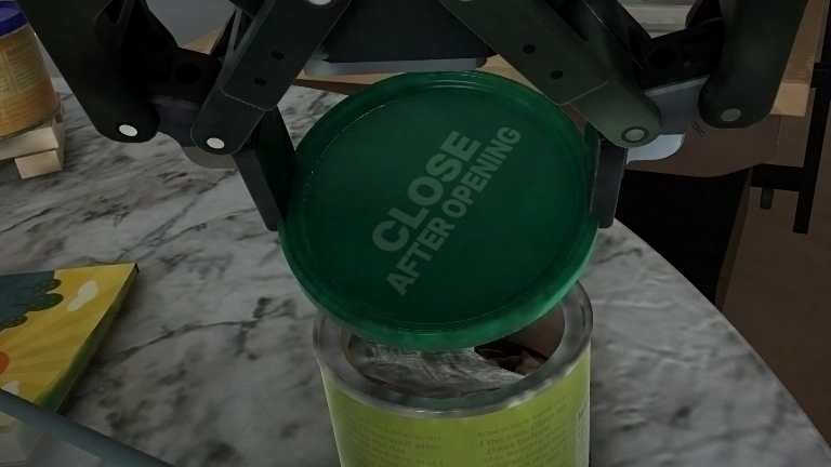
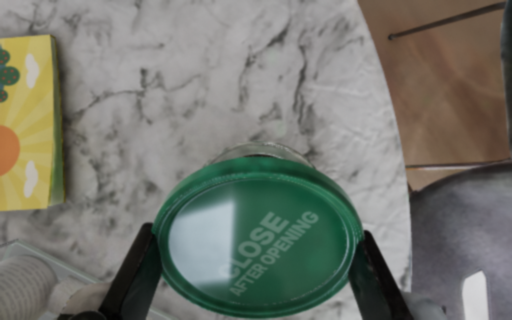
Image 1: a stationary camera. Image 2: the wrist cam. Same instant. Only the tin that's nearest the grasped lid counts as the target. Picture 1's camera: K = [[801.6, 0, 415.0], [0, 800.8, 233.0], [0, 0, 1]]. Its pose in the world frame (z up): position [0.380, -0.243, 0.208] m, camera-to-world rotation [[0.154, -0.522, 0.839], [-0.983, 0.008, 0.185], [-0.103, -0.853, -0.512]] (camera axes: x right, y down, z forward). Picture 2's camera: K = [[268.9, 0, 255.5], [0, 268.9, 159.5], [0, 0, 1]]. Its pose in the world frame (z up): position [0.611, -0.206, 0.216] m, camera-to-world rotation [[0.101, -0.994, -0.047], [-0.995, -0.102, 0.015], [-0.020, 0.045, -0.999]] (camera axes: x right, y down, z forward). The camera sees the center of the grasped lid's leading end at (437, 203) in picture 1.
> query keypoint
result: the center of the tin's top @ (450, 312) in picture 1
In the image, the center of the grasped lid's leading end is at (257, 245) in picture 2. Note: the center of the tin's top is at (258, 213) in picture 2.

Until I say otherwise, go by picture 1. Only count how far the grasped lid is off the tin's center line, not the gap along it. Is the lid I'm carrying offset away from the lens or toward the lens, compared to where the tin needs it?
It's offset toward the lens.
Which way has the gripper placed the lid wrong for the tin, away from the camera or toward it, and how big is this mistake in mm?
Toward the camera, 3.9 mm.
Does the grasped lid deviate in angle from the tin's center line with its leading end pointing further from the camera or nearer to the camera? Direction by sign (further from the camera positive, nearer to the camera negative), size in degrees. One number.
27
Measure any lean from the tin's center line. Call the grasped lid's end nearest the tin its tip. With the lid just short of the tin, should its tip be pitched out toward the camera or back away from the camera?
Out toward the camera
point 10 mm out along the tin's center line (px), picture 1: (447, 285)
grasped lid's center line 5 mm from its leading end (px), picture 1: (436, 193)
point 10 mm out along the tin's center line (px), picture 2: (258, 217)
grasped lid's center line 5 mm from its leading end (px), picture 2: (257, 254)
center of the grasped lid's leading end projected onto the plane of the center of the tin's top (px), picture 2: (258, 220)
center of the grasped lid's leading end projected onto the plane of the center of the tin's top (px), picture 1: (449, 320)
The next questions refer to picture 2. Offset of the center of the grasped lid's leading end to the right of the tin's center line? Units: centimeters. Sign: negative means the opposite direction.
-0.01
